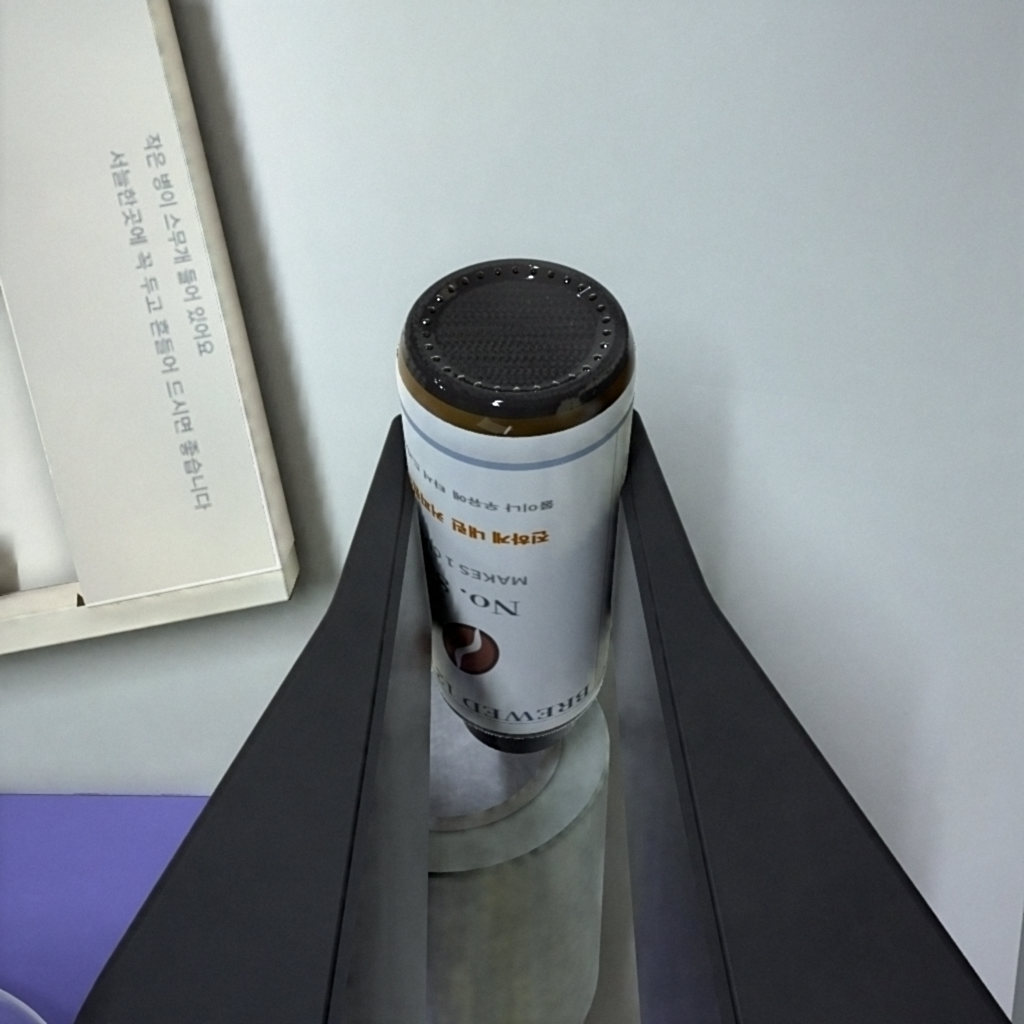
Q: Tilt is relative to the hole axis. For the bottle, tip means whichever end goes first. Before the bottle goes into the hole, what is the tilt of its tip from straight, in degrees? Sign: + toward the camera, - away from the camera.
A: -13°
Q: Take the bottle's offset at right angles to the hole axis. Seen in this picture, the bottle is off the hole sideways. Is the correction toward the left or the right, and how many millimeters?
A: Toward the left, 11 mm
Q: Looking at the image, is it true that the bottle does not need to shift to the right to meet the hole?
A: Yes
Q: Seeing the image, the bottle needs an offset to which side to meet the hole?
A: The left
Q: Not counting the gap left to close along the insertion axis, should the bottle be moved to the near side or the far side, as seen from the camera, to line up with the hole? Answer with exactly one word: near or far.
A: far
